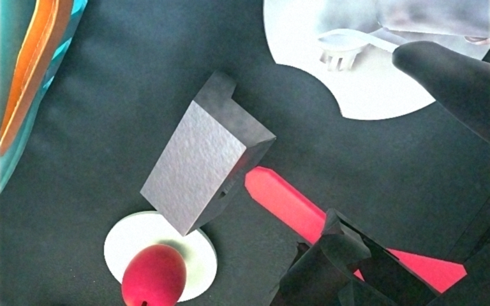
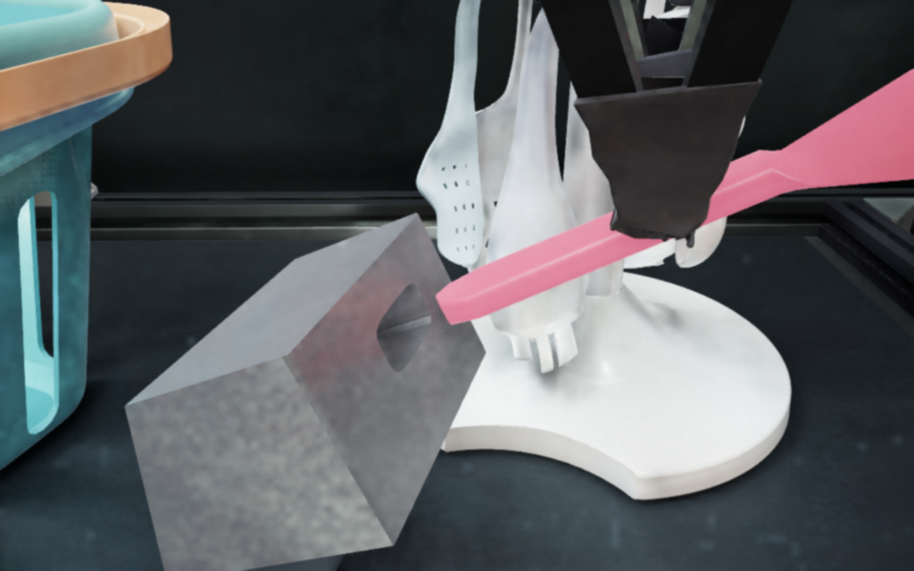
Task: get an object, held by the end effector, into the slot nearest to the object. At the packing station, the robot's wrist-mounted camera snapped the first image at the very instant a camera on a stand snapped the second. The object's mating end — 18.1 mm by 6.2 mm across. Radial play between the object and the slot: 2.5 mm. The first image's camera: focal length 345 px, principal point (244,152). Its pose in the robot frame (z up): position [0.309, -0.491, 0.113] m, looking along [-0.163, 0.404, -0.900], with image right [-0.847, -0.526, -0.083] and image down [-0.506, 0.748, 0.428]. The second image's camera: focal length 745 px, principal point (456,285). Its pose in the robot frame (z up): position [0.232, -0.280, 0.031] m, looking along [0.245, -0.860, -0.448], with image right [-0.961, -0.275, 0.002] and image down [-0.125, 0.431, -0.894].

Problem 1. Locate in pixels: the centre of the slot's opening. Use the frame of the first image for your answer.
(231,183)
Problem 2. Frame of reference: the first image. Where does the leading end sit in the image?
(249,172)
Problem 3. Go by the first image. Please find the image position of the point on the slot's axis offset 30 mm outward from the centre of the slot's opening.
(273,222)
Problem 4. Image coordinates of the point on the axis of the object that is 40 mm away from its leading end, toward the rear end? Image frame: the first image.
(310,224)
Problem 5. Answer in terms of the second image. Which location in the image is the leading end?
(443,305)
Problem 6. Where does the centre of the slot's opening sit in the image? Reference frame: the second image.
(405,326)
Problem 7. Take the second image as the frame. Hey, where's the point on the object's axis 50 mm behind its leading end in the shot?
(673,217)
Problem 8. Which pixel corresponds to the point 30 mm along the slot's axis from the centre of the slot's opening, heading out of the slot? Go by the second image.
(543,283)
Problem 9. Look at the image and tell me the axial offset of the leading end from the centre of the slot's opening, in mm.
3.9 mm
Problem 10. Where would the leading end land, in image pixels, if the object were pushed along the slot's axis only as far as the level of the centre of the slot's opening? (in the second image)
(427,310)
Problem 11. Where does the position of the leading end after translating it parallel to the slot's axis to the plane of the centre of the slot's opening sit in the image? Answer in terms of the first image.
(244,167)
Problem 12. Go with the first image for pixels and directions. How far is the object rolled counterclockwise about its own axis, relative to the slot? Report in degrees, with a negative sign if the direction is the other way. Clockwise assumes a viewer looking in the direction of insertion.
0
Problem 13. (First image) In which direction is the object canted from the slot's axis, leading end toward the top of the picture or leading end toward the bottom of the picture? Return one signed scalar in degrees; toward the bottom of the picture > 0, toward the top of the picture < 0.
1
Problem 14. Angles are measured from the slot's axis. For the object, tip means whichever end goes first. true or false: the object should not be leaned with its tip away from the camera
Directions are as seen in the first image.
true
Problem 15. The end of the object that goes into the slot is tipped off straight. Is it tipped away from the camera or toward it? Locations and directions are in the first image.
away
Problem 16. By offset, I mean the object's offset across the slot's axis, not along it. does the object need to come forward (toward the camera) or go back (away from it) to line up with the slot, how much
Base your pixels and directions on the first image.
back, 3.3 mm
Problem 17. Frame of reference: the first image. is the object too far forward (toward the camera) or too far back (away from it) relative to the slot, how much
too far forward, 3.3 mm
